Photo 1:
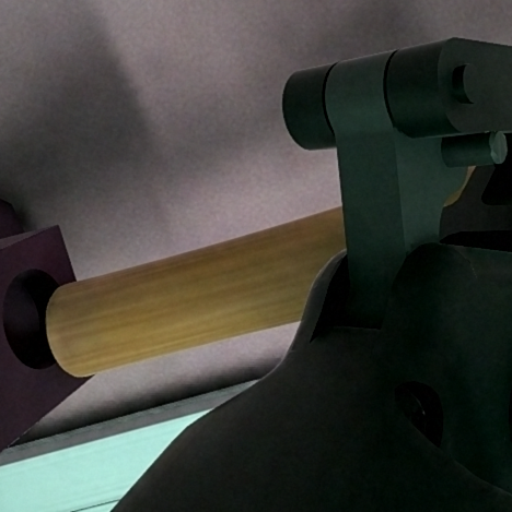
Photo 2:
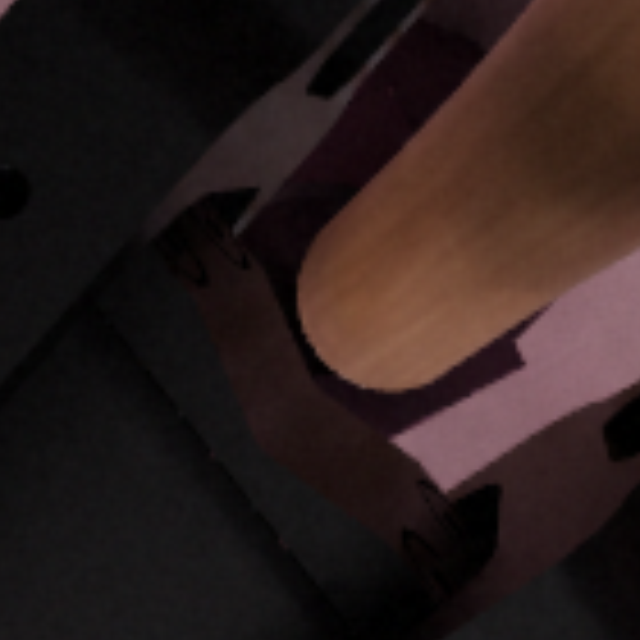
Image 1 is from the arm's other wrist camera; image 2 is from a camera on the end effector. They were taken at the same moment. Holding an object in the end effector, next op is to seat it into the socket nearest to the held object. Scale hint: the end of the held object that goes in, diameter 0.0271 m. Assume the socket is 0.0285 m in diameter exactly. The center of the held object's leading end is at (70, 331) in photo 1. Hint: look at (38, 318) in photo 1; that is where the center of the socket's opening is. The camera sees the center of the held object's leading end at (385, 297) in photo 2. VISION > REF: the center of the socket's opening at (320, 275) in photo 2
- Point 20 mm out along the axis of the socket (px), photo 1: (95, 306)
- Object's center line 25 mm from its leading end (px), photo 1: (145, 311)
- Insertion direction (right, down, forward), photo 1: [-0.89, 0.24, 0.39]
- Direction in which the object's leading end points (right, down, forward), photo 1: [-0.91, 0.29, 0.28]
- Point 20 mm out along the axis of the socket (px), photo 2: (344, 252)
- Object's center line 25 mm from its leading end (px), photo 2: (439, 253)
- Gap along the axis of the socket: 4.3 mm
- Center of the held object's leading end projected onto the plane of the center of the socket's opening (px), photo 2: (379, 302)
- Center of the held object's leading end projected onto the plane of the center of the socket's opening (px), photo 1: (58, 333)

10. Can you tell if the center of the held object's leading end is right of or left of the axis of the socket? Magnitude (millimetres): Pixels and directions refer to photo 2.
9.0 mm right

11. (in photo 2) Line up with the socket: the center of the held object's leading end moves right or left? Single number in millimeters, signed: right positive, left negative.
-9.0

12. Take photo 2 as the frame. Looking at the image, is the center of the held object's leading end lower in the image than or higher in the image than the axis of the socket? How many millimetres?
3.5 mm lower

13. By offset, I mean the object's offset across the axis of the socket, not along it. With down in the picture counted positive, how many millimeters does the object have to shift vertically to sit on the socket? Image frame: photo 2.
-3.5 mm

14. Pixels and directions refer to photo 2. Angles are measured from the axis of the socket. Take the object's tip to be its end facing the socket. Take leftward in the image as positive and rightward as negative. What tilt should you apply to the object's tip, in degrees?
-5°

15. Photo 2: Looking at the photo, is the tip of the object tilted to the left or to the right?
To the left.

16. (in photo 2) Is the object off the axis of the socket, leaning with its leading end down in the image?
Yes

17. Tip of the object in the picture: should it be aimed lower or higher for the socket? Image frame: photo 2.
higher

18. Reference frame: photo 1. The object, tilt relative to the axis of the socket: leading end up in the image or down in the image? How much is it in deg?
4° down
